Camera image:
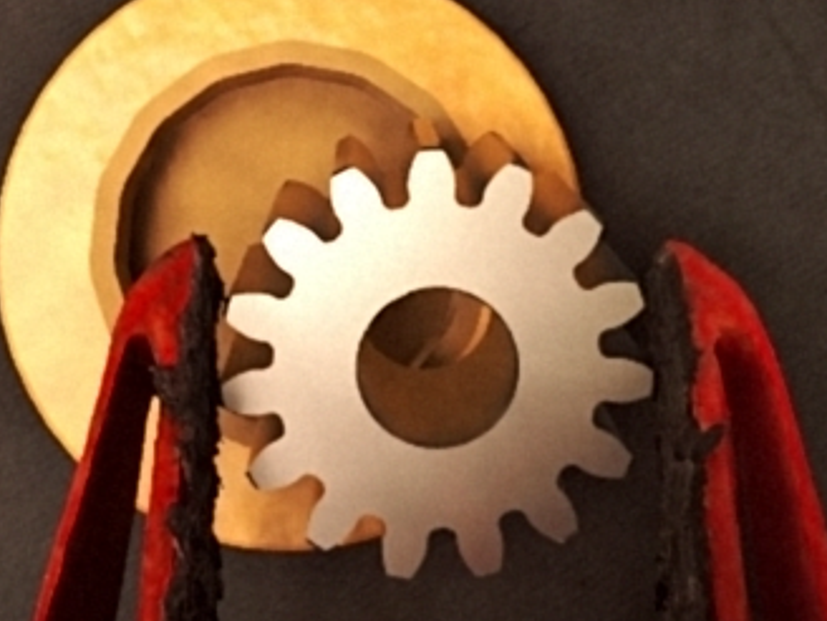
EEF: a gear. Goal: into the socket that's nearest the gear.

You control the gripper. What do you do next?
Swing the gear's back end 13° up in the image, pivoting on its bottom. Move the gear 15.5 mm left and 7.5 mm up in the image. Then guide it straight in.
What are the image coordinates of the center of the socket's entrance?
[292, 239]
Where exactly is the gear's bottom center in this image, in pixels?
[424, 303]
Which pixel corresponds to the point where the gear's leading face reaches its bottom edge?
[424, 485]
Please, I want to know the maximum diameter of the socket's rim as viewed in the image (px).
360
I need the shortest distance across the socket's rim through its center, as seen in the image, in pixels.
352
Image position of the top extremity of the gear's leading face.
[425, 118]
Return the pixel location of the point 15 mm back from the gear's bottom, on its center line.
[431, 338]
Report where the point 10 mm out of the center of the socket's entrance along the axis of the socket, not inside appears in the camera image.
[290, 237]
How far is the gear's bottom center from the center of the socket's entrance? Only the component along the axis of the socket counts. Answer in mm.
Hard to tell from nearly end-on: roughly 6 to 24 mm. A side view would help.
